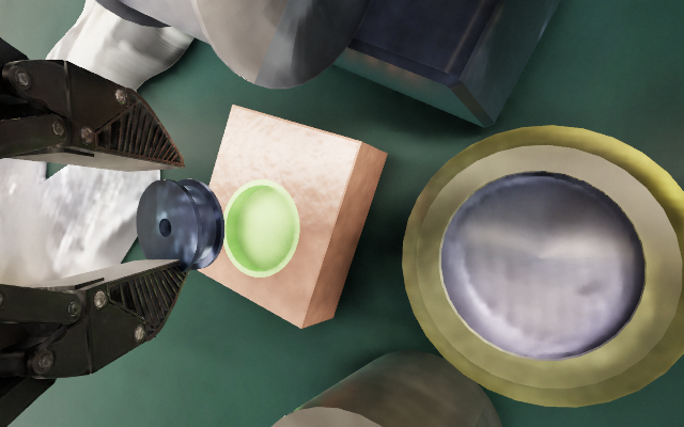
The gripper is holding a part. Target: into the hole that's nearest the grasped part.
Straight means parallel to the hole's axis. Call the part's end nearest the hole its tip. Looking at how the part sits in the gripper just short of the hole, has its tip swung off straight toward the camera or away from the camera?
Its tip has swung 4° toward the camera.
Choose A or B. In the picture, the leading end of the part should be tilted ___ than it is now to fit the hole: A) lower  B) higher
A
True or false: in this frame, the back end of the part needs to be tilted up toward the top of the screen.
True
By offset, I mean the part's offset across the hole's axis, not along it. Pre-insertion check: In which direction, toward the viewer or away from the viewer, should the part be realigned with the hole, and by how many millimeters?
Toward the viewer, 12 mm
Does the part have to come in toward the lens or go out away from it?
in
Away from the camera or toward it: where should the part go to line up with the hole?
Toward it
